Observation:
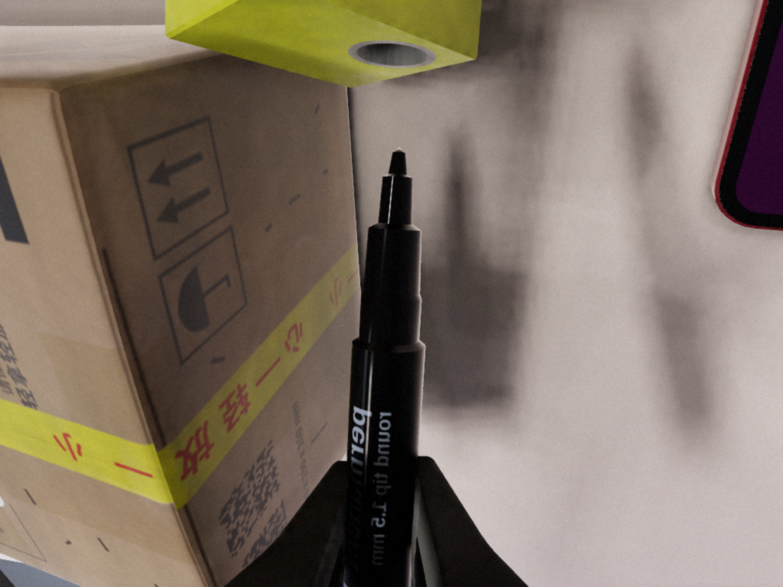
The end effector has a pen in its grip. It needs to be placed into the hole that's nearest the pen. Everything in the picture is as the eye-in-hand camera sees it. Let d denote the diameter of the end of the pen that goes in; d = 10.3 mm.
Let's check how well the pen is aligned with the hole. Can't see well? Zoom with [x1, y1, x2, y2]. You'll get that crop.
[190, 0, 530, 340]
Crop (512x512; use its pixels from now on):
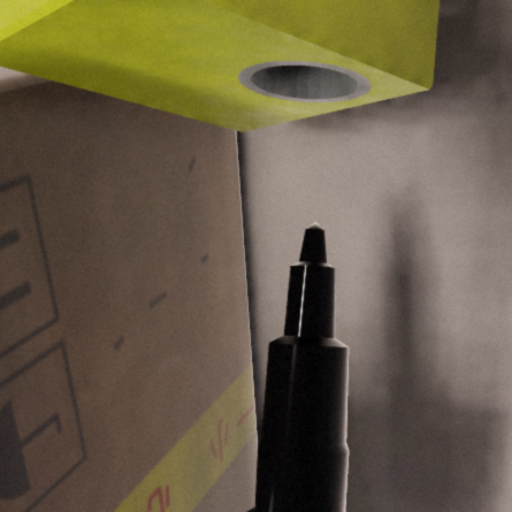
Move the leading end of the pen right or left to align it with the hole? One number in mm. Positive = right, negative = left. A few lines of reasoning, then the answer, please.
Leading end at (315, 221), hole at (304, 83)
Gap along the axis ≈ 15.1 mm
Pushed straight in, it lands at (323, 93)
Its miss has a component of 19.6 px right
Scale that way ≈ 8.48 px/mm
Offset = 19.6 / 8.48 = 2.3 mm
Answer: -2.3
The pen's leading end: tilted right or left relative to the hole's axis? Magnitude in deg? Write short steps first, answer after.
Leading end at (315, 221)
30 mm back along its center line: (302, 463)
If it were straight, that would be at (299, 463)
The difference has a component of 2.7 px right
At about 7.87 px/mm, that's 2.7 / 7.87 = 0.3 mm
Its rear end leans asin(0.3 / 30) = 1° that way, so its leading end points left
Answer: left, 1 deg
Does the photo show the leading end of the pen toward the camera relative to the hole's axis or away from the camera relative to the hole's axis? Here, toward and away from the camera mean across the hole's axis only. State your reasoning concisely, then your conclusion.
Leading end at (315, 221), hole at (304, 83)
Gap along the axis ≈ 15.1 mm
Pushed straight in, it lands at (323, 93)
Its miss has a component of 8.5 px away from the camera
Scale that way ≈ 2.55 px/mm
Offset = 8.5 / 2.55 = 3.3 mm
Answer: away
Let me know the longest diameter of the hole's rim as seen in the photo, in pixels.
107 px
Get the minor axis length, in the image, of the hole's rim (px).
33 px
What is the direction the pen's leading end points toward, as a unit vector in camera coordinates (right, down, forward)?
[0.05, -0.99, -0.13]
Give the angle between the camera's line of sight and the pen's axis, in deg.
82 deg
